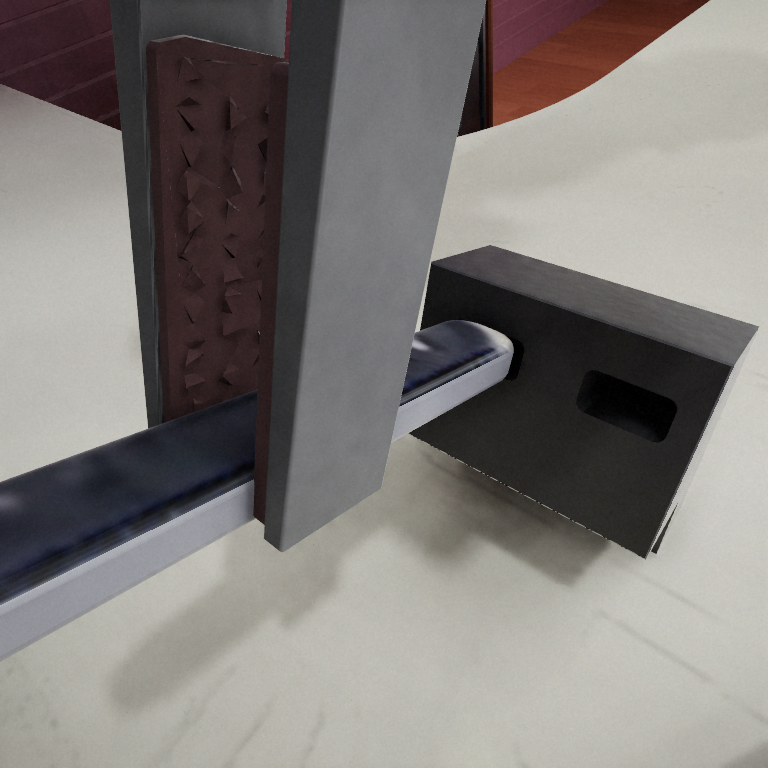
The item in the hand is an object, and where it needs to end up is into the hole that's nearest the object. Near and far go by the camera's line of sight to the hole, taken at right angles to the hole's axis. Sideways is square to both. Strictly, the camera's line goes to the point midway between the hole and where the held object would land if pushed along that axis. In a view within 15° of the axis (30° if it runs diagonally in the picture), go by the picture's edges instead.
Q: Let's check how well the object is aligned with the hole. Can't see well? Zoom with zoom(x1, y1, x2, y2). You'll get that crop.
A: zoom(410, 230, 610, 430)
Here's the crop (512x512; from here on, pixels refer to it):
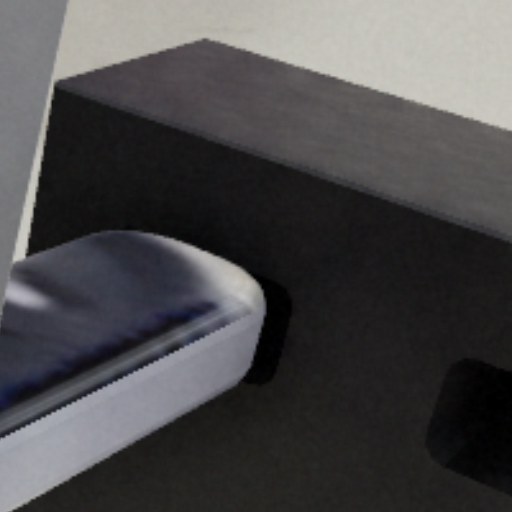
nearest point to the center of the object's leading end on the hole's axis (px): (176, 312)
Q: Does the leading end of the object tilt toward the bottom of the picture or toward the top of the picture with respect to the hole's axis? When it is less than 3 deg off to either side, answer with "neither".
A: neither
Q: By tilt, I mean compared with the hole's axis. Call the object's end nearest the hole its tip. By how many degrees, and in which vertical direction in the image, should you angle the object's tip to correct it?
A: 2° up
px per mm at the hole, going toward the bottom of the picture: 10.8
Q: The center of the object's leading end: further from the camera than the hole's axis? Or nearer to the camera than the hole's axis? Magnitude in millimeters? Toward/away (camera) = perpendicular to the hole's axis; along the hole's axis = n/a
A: nearer, 3 mm
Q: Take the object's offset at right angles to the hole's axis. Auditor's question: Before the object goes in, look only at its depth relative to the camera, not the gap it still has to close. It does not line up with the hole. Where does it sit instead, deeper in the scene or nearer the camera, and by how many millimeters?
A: Nearer the camera, 3 mm
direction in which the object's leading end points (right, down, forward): [0.63, -0.28, 0.73]
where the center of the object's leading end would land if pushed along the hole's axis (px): (212, 284)
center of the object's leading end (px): (198, 291)
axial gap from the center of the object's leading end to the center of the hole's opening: 3 mm
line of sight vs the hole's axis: 33 deg
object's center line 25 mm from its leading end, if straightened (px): (42, 375)
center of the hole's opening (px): (190, 304)
